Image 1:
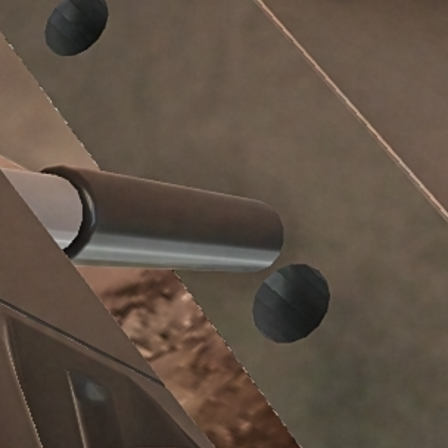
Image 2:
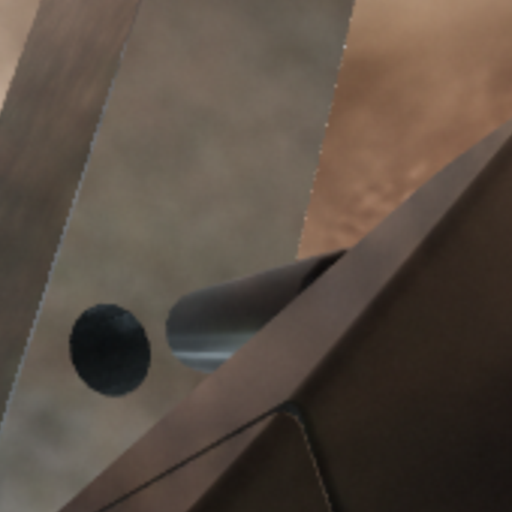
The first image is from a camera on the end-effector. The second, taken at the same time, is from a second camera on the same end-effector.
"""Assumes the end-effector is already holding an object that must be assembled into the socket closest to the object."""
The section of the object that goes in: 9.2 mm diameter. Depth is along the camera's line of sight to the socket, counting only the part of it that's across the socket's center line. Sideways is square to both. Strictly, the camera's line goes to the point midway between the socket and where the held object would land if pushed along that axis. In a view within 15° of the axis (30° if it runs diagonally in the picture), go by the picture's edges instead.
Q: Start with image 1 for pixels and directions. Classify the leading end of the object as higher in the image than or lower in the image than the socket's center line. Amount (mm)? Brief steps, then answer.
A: Leading end at [257, 236], socket at [290, 303]
Gap along the axis ≈ 13.1 mm
Pushed straight in, it lands at [305, 279]
Its miss has a component of 27.5 px up in the image
Scale that way ≈ 8.27 px/mm
Offset = 27.5 / 8.27 = 3.3 mm
=> 3.3 mm higher
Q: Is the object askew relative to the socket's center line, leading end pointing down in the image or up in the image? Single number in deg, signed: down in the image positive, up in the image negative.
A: -16
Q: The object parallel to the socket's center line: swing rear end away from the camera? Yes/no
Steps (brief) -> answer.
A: Leading end at [257, 236]
30 mm back along its center line: [122, 222]
If it were straight, that would be at [128, 121]
The difference has a component of 49.2 px toward the camera
At about 7.34 px/mm, that's 49.2 / 7.34 = 6.7 mm
Its rear end leans asin(6.7 / 30) = 13° that way, so its leading end points away from the camera
=> yes
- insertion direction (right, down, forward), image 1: [0.49, 0.39, 0.78]
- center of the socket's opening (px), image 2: [110, 349]
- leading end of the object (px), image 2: [201, 330]
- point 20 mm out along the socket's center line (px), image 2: [211, 315]
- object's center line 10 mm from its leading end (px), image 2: [229, 328]
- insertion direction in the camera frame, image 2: [-0.43, 0.32, 0.85]
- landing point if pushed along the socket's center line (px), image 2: [137, 351]
